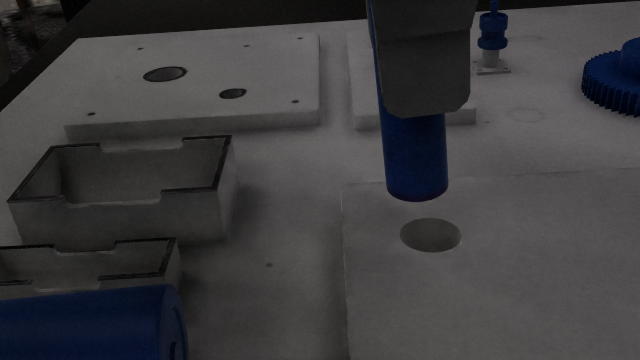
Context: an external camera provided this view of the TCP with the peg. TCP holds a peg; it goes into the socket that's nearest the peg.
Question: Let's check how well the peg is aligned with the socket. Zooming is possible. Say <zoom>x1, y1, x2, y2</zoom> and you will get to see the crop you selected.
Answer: <zoom>290, 50, 560, 320</zoom>
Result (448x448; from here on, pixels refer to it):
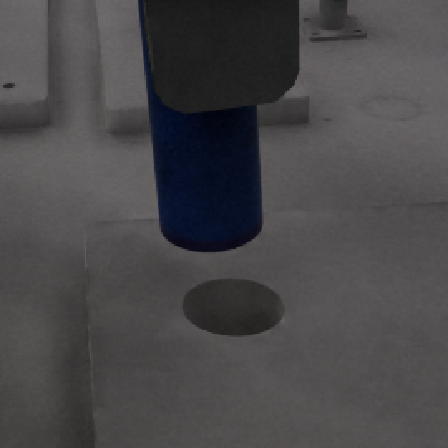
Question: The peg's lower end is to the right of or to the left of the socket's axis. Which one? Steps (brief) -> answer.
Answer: Leading end at [211, 226], socket at [233, 305]
Gap along the axis ≈ 18.8 mm
Pushed straight in, it lands at [210, 324]
Its miss has a component of 22.1 px left
Scale that way ≈ 6.06 px/mm
Offset = 22.1 / 6.06 = 3.6 mm
Final answer: left
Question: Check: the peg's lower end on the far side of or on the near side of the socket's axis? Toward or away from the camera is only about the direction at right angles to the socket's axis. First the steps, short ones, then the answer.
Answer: Leading end at [211, 226], socket at [233, 305]
Gap along the axis ≈ 18.8 mm
Pushed straight in, it lands at [210, 324]
Its miss has a component of 19.6 px to the near side
Scale that way ≈ 3.47 px/mm
Offset = 19.6 / 3.47 = 5.6 mm
Final answer: near side
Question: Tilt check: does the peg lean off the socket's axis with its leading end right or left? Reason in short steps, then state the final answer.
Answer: Leading end at [211, 226]
10 mm back along its center line: [207, 170]
If it were straight, that would be at [211, 170]
The difference has a component of 4.5 px left
At about 6.66 px/mm, that's 4.5 / 6.66 = 0.7 mm
Its rear end leans asin(0.7 / 10) = 4° that way, so its leading end points right
Final answer: right
